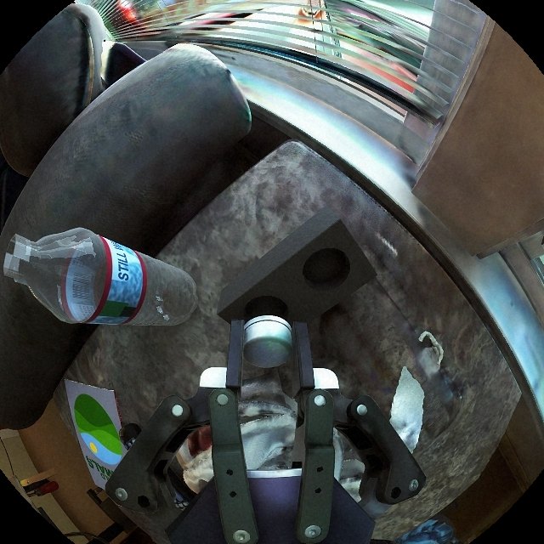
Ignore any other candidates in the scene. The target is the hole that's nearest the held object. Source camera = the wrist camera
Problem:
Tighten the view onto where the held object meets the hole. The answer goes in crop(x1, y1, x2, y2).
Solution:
crop(220, 270, 330, 380)
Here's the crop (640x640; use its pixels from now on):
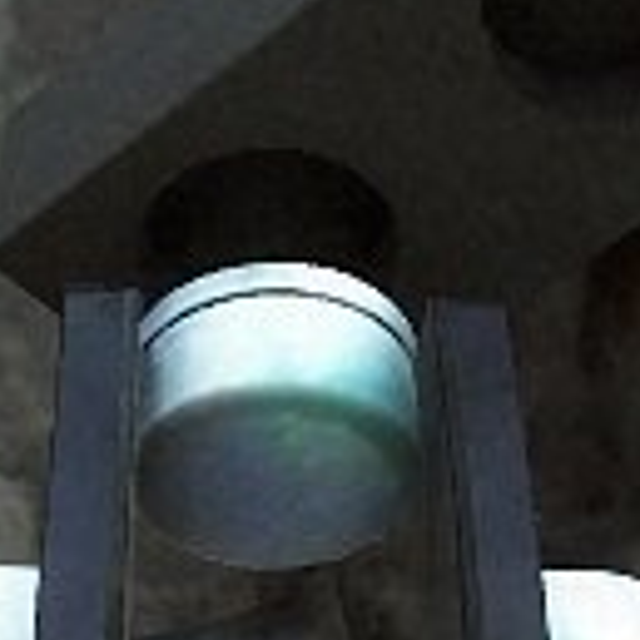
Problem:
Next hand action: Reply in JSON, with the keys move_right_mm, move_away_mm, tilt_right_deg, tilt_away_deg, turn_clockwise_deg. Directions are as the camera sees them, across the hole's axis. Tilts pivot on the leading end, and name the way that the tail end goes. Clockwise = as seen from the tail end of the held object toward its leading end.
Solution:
{"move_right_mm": 0.1, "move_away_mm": 3.1, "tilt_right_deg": -1, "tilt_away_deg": 0, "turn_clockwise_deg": 0}
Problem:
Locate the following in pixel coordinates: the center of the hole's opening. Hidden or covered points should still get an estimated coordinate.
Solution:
(269, 254)
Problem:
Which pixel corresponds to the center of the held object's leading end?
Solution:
(273, 370)
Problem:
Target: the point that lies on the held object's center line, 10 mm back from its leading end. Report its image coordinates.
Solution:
(277, 446)
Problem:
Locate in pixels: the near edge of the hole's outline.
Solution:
(264, 147)
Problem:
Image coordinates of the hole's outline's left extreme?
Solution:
(136, 259)
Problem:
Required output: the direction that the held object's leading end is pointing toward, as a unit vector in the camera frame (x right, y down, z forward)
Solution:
[-0.06, -0.51, 0.86]
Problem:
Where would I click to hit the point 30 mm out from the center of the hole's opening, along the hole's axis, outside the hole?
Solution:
(278, 457)
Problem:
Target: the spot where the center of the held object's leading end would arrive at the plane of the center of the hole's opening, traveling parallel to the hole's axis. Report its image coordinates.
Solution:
(266, 233)
